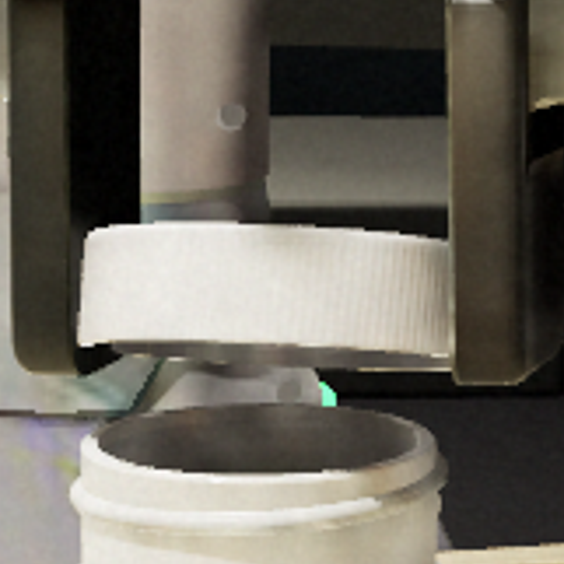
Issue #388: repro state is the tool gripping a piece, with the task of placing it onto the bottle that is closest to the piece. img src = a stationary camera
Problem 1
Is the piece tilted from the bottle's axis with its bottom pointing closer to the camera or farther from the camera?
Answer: closer
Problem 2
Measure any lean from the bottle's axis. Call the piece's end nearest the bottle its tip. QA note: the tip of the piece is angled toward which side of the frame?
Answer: Left
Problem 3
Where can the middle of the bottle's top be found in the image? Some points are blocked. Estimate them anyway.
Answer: (258, 438)
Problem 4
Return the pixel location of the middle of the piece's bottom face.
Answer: (283, 355)
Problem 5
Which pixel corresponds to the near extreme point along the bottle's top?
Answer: (258, 479)
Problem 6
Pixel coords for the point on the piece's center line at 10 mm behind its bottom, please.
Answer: (289, 255)
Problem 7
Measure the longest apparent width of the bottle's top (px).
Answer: 353
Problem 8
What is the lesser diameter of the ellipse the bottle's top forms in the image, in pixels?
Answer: 77
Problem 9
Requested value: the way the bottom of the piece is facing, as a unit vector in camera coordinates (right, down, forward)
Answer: [-0.05, 0.99, -0.11]
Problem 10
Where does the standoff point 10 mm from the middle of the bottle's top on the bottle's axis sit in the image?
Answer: (257, 339)
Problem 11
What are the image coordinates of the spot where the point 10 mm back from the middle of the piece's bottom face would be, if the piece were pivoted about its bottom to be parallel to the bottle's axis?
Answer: (283, 255)
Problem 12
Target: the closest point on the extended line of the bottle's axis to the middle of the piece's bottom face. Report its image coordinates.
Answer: (258, 358)
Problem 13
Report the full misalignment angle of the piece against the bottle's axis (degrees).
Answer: 15
